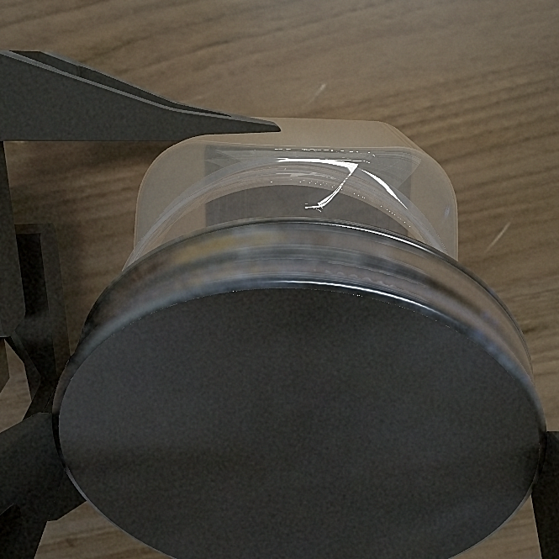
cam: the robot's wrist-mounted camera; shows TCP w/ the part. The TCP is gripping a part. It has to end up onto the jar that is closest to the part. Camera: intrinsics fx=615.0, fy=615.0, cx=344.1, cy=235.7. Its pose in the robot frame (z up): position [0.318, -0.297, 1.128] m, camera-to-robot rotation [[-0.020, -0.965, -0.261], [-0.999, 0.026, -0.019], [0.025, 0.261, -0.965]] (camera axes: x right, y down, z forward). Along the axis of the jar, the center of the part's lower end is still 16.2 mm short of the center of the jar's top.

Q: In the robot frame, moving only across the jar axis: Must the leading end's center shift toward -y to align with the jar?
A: No
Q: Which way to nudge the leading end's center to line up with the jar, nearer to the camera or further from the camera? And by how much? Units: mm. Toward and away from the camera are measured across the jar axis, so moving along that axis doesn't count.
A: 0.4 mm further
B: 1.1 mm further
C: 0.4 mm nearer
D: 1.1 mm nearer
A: D
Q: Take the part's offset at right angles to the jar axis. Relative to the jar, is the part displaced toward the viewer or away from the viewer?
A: Away from the viewer
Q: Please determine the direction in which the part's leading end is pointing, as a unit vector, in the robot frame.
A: [0.34, -0.05, -0.94]
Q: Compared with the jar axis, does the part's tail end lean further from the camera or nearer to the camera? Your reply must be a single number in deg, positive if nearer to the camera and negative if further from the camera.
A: -20
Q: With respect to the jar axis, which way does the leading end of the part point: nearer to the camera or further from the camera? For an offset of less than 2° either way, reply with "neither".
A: Nearer
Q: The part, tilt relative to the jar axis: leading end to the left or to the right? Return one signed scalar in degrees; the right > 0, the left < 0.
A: 0
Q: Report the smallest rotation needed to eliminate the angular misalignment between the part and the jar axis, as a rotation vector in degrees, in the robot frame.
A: [3, 20, 0]
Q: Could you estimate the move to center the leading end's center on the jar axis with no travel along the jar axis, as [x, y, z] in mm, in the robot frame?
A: [1.7, 4.1, 0.0]
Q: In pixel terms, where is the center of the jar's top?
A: (289, 355)
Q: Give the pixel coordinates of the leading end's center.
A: (305, 399)
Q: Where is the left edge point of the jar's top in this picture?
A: (106, 338)
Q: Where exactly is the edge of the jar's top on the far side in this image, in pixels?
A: (274, 507)
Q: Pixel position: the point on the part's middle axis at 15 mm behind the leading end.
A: (299, 467)
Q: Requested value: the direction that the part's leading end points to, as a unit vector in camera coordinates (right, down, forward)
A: [0.02, -0.57, 0.82]
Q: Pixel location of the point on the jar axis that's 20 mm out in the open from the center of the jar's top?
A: (283, 402)
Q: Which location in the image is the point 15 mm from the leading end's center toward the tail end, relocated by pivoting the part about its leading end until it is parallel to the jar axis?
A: (302, 445)
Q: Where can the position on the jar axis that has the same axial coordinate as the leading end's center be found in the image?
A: (284, 392)
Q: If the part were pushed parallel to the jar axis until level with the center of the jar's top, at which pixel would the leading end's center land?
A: (308, 361)
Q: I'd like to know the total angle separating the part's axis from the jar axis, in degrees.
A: 20°
